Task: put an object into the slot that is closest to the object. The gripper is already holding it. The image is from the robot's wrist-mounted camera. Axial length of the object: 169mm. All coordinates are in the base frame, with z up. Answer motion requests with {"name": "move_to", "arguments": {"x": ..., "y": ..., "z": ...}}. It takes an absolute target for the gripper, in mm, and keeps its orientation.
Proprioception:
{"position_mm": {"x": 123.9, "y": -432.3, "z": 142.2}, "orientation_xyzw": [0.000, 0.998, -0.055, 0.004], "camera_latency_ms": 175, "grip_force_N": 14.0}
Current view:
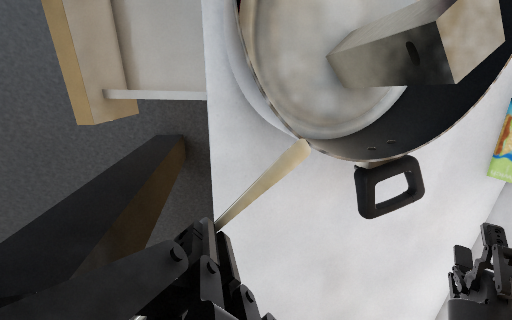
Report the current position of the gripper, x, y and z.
{"x": 123.9, "y": -432.3, "z": 142.2}
